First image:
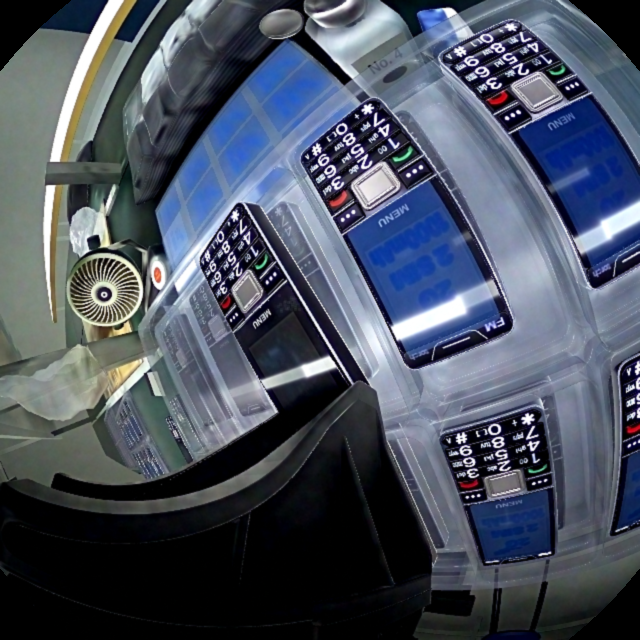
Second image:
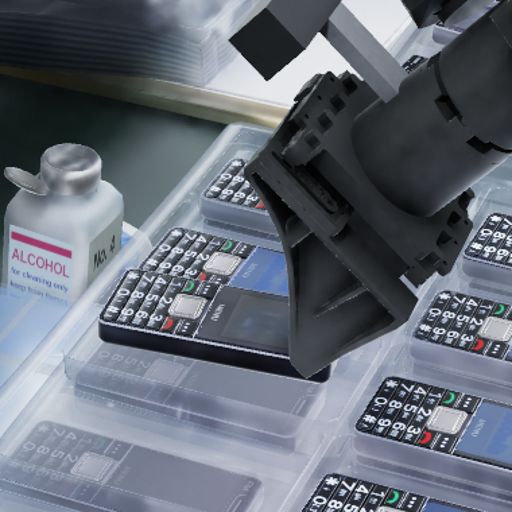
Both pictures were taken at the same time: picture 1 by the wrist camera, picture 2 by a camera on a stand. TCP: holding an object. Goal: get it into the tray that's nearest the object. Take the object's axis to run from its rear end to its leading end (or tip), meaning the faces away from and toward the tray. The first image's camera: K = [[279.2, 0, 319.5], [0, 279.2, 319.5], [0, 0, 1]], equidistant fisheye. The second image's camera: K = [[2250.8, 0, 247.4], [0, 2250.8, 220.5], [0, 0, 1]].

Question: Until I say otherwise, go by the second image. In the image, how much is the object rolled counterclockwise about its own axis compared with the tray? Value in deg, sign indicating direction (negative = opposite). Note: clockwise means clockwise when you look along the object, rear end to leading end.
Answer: 6
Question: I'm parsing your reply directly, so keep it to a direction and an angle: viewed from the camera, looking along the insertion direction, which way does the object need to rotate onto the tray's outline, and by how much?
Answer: clockwise 6°
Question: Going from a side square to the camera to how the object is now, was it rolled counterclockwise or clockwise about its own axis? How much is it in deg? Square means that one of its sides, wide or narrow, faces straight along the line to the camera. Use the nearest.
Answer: Clockwise, 15°
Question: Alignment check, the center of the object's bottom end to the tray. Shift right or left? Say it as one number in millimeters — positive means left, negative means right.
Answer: 0.6
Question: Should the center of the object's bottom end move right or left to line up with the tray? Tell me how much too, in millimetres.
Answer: Left, 0.6 mm
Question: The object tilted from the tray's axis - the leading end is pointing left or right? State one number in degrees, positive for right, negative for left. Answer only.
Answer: 0
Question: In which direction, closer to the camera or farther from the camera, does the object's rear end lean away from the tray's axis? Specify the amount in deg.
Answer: Closer, 1°
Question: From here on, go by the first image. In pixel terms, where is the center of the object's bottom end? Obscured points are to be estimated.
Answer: (285, 319)
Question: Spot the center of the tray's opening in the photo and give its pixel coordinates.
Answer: (288, 317)
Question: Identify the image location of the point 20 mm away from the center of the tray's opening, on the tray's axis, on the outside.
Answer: (261, 326)
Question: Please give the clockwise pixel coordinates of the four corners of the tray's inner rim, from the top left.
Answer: (284, 158), (418, 423), (296, 446), (204, 246)
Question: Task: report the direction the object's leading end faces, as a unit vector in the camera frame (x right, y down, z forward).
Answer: [0.54, -0.22, 0.81]
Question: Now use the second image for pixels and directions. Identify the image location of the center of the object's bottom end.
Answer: (224, 338)
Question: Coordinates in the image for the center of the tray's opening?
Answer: (223, 344)
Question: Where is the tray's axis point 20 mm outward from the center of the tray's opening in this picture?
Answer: (224, 310)
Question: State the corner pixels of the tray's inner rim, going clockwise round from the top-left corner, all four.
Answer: (124, 271), (388, 335), (332, 425), (54, 353)
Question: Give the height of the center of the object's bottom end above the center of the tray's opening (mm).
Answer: 3.4 mm
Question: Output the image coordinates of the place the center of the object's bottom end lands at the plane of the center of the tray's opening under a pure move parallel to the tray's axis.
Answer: (224, 343)
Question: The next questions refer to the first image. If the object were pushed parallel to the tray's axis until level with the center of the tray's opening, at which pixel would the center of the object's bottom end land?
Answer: (289, 318)
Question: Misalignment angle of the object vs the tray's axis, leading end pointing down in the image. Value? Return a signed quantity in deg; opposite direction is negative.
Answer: -1
